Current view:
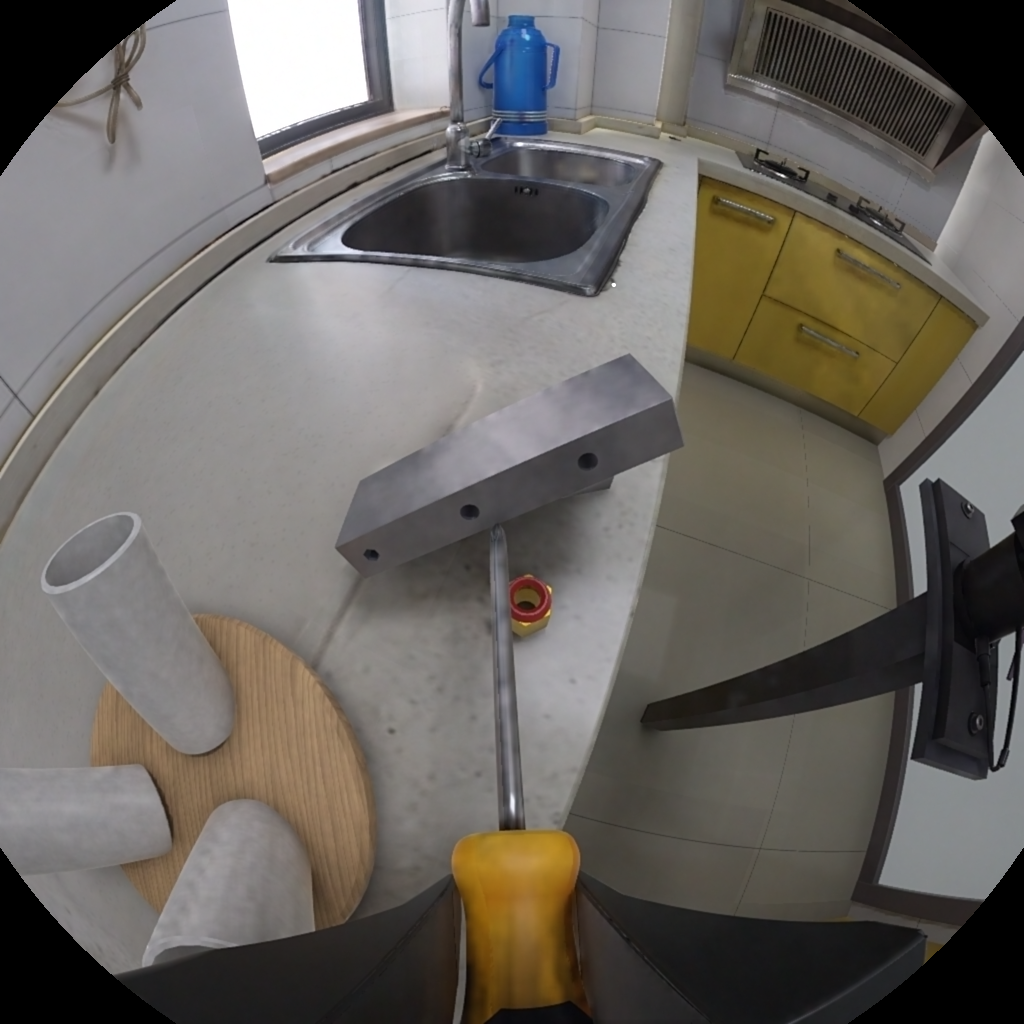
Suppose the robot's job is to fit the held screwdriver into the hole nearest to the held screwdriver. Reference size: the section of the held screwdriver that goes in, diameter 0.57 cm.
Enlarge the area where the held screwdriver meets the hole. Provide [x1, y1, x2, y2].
[460, 470, 570, 580]
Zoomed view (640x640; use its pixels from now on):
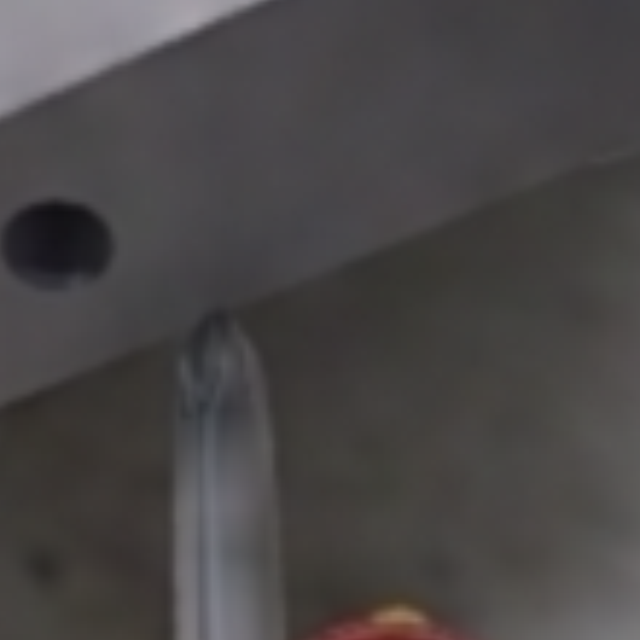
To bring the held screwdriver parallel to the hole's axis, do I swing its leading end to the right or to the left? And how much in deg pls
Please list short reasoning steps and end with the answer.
Leading end at (217, 310)
20 mm back along its center line: (226, 544)
If it were straight, that would be at (229, 542)
The difference has a component of 2.6 px to the left
At about 18.07 px/mm, that's 2.6 / 18.07 = 0.1 mm
Its rear end leans asin(0.1 / 20) = 0° that way
Answer: 0°
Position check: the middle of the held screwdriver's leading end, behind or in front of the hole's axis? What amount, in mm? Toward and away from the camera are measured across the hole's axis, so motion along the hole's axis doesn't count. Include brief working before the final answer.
Leading end at (217, 310), hole at (56, 246)
Gap along the axis ≈ 0.5 mm
Pushed straight in, it lands at (217, 305)
Its miss has a component of 61.4 px away from the viewer
Scale that way ≈ 12.75 px/mm
Offset = 61.4 / 12.75 = 4.8 mm
Answer: behind, 4.8 mm
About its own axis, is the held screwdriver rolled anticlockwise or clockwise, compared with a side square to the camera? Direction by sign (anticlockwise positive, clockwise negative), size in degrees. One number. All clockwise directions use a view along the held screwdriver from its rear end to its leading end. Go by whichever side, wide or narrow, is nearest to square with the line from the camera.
26
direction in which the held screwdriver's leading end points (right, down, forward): [-0.05, -0.63, 0.78]
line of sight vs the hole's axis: 38°
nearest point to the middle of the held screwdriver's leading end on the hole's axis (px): (56, 250)
